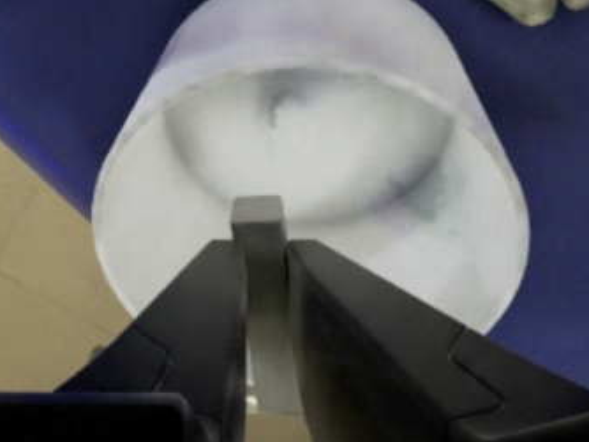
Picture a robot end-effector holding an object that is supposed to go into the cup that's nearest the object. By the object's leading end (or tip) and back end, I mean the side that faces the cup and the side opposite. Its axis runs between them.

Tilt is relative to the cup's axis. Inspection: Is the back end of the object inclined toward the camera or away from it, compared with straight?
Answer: The back end is inclined 6° toward the camera.
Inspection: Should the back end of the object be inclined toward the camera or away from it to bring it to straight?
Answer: The back end should be inclined 6° away from the camera.
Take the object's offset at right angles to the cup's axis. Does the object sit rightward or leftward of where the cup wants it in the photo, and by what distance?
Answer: Leftward, 3.6 mm
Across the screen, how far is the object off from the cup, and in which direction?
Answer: 3.6 mm to the left
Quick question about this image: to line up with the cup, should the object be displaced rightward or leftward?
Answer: It should be displaced rightward.
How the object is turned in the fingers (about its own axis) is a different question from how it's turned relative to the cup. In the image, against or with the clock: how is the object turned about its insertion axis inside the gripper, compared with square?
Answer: against the clock
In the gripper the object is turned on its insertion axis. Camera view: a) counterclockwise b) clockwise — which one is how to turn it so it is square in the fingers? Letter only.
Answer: b
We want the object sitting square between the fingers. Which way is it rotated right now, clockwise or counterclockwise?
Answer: Right now it's rotated counterclockwise, by 8°.
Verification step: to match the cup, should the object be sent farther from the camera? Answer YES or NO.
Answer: NO
